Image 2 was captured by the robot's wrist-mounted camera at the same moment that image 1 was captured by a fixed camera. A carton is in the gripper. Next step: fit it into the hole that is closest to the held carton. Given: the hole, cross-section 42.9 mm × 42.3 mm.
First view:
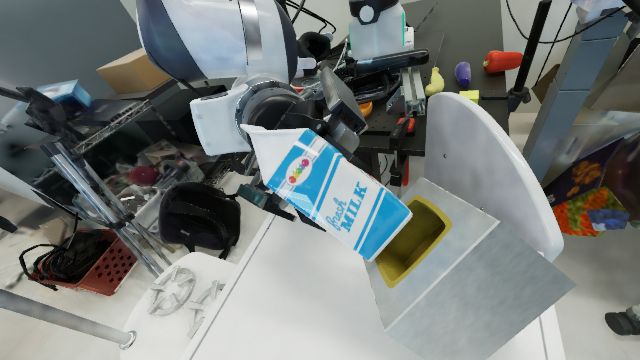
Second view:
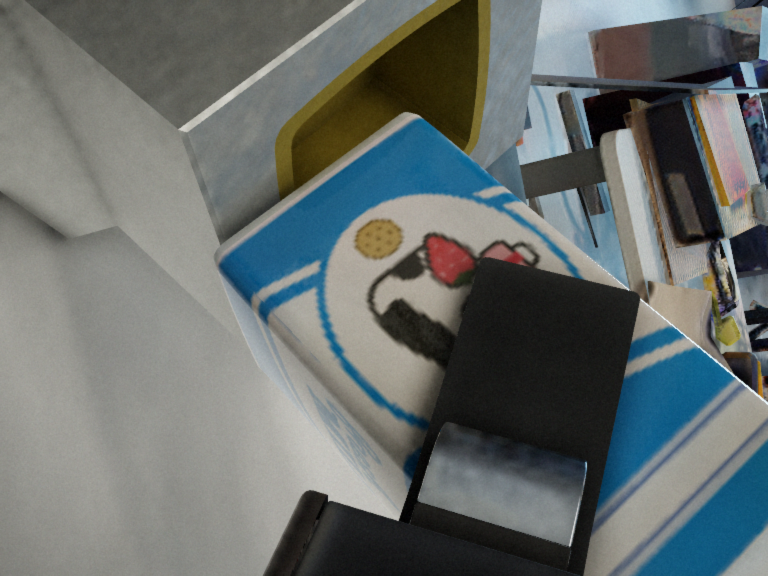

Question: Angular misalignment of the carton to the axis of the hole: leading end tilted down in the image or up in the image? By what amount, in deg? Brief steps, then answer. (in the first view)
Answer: Leading end at (385, 227)
50 mm back along its center line: (324, 181)
If it were straight, that would be at (324, 182)
The difference has a component of 0.8 px up in the image
At about 1.59 px/mm, that's 0.8 / 1.59 = 0.5 mm
Its back end leans asin(0.5 / 50) = 1° that way, so its leading end points down in the image
So: down, 1 degree
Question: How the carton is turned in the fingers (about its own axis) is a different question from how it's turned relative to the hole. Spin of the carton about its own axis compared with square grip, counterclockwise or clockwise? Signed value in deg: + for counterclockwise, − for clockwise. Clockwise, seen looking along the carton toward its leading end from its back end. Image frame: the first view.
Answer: -1
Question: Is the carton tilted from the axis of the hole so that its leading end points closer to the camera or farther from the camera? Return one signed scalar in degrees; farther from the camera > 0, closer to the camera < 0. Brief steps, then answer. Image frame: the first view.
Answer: If it were straight, the carton would be seen about 63° from end-on
It's seen about 67° from end-on
Its back end leans 67 - 63 = 4° farther from the camera, so its leading end points closer to the camera
So: -4
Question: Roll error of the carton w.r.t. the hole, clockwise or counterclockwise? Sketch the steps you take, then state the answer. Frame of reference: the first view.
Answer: Across its leading end, its midline runs from (366, 248) to (404, 205)
Matched to the hole, that would run from (366, 248) to (405, 205)
So it's rolled about 2° counterclockwise
So: counterclockwise
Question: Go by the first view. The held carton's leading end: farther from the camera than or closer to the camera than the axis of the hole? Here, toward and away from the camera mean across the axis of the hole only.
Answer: farther
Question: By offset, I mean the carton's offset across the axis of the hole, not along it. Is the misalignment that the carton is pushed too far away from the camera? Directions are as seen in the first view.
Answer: Yes
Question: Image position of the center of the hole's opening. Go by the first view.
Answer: (404, 236)
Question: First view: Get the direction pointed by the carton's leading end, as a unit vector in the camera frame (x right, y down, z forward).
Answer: [0.79, 0.60, 0.07]
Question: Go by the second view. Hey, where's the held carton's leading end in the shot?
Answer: (325, 240)
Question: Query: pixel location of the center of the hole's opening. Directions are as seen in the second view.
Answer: (392, 142)
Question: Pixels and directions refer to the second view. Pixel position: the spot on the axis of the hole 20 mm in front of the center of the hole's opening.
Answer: (482, 208)
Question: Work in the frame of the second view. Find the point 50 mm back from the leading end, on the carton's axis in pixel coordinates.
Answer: (544, 453)
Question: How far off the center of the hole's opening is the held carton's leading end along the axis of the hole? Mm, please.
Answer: 2.4 mm
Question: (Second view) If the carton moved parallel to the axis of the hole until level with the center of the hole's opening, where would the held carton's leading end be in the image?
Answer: (315, 232)
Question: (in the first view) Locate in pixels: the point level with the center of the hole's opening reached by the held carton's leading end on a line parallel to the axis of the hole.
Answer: (388, 229)
